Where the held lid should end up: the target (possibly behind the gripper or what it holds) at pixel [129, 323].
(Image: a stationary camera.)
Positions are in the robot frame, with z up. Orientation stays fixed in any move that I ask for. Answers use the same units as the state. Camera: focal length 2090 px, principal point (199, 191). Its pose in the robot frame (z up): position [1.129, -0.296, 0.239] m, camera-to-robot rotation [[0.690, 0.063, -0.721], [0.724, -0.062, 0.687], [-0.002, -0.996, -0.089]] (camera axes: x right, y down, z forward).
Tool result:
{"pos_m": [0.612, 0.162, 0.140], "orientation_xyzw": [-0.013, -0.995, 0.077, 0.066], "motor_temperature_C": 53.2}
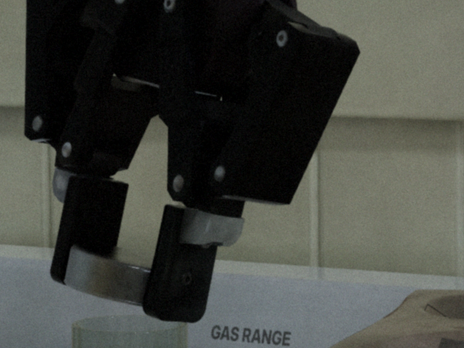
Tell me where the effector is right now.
[0.612, 0.162, 0.140]
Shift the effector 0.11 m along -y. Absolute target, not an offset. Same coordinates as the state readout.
[0.612, 0.052, 0.140]
